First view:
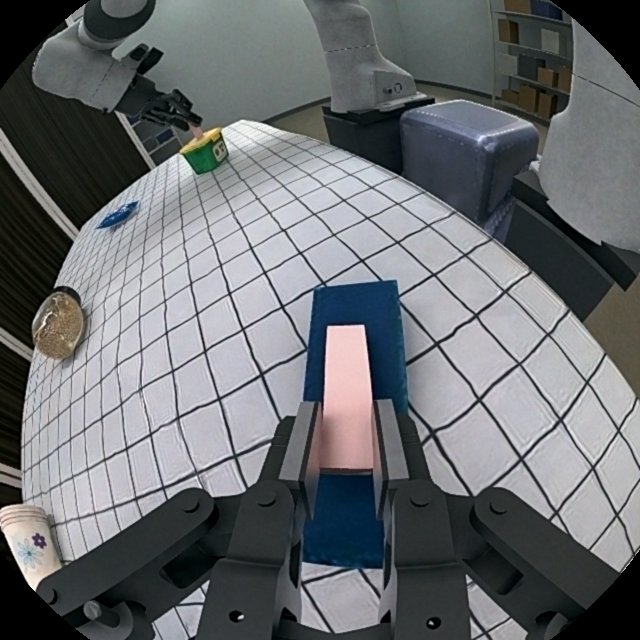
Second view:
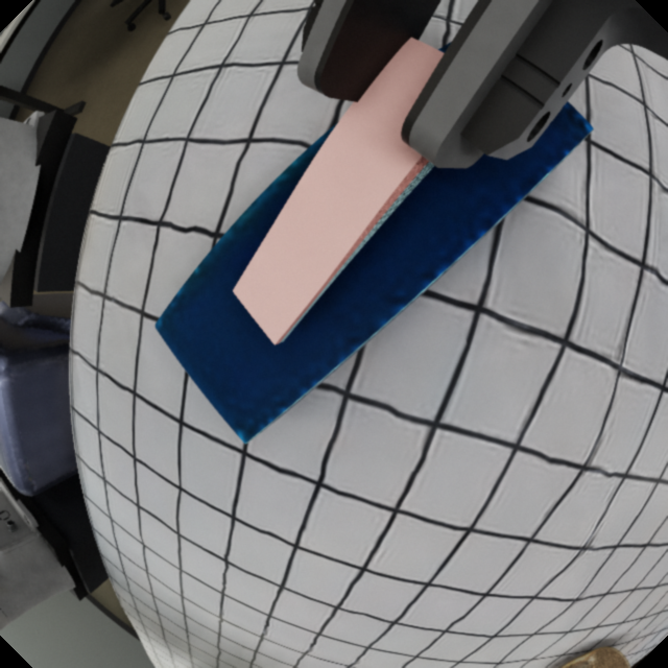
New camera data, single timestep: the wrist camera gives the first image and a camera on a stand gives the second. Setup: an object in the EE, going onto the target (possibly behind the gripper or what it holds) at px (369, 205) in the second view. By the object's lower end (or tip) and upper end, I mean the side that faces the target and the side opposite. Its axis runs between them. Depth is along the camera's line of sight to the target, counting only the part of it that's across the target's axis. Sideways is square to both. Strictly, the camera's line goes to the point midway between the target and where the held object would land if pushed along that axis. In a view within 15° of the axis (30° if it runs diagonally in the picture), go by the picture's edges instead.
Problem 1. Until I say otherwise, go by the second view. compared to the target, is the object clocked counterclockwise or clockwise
counterclockwise

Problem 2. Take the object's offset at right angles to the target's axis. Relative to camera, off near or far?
Near

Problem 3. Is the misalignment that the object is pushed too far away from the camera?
No

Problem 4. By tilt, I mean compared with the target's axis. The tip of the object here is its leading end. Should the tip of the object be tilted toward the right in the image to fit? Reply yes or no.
no

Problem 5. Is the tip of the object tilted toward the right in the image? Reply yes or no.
yes

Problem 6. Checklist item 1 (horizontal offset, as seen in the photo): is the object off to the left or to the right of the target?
Left

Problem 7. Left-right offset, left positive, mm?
3.2 mm
